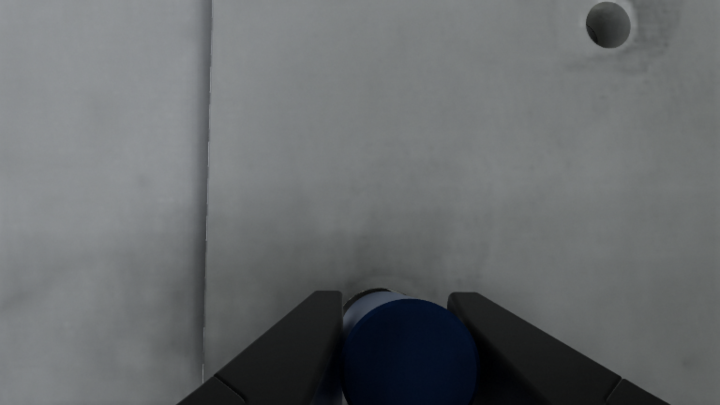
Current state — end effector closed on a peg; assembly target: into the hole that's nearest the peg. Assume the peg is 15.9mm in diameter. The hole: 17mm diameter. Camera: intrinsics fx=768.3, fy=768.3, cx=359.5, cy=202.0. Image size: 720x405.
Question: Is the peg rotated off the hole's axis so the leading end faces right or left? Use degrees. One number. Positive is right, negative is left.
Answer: +7
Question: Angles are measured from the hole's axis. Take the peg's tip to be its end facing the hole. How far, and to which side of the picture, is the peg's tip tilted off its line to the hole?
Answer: 7° to the right
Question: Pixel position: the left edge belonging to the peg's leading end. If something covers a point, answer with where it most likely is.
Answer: (338, 337)
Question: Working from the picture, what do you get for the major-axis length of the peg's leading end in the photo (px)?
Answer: 92 px
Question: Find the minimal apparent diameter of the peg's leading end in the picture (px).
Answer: 90 px
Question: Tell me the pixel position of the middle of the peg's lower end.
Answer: (384, 336)
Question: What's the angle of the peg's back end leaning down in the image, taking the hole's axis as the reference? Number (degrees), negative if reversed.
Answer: -2
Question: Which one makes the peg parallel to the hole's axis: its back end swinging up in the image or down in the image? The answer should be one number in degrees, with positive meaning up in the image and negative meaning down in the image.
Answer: -2
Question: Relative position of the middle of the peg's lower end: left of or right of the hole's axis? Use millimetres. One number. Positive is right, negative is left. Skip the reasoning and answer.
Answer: +0.3
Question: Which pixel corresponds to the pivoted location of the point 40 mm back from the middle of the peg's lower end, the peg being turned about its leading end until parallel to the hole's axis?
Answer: (443, 373)
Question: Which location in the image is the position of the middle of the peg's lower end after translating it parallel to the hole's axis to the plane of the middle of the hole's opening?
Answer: (382, 335)
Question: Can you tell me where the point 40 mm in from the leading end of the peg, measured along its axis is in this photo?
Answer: (403, 361)
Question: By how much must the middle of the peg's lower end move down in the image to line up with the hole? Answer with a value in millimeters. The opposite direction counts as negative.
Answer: +0.2
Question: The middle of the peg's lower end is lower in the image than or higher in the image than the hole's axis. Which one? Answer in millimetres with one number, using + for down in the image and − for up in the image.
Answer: -0.2
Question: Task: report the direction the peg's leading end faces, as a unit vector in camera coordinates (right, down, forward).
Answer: [-0.03, 0.10, 0.99]
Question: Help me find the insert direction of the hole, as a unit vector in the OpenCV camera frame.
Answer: [-0.15, 0.06, 0.99]
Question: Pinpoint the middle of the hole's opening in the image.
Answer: (380, 336)
